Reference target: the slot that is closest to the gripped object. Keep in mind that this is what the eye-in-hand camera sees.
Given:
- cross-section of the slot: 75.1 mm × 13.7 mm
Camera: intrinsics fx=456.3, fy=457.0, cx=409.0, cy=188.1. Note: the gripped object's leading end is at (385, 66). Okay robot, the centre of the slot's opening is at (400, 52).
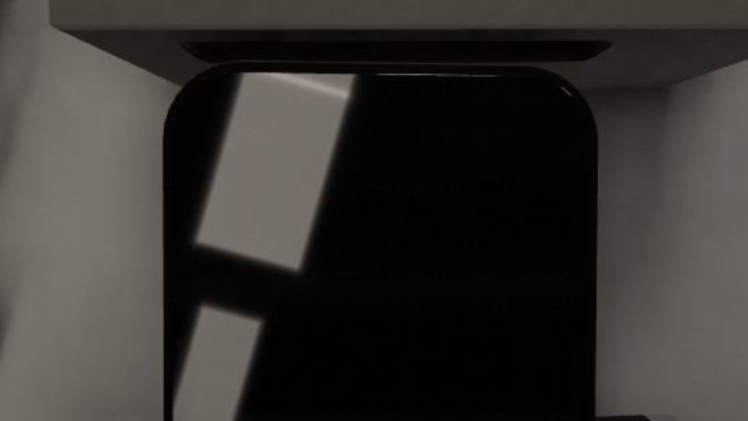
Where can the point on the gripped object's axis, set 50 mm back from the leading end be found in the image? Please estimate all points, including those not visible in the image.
(384, 356)

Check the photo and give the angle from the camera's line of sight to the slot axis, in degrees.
74°

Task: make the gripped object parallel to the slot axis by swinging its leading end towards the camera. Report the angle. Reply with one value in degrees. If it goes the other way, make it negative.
0

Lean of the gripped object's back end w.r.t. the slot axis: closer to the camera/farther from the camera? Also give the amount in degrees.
0°

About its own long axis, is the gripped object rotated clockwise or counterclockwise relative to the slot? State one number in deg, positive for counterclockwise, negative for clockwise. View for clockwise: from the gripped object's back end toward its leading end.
0

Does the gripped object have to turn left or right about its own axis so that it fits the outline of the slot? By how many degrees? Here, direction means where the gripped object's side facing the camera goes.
0°

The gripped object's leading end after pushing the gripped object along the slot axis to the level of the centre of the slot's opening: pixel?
(384, 45)

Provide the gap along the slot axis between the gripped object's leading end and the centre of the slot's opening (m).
0.0036 m

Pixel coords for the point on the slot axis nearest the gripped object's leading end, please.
(400, 72)

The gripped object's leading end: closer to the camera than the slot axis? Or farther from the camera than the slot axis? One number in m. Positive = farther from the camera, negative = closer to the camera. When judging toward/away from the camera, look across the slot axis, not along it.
-0.0047

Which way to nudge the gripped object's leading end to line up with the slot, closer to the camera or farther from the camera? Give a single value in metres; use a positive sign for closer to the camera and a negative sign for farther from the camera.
-0.0047

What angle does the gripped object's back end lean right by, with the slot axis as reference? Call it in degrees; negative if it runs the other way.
-1
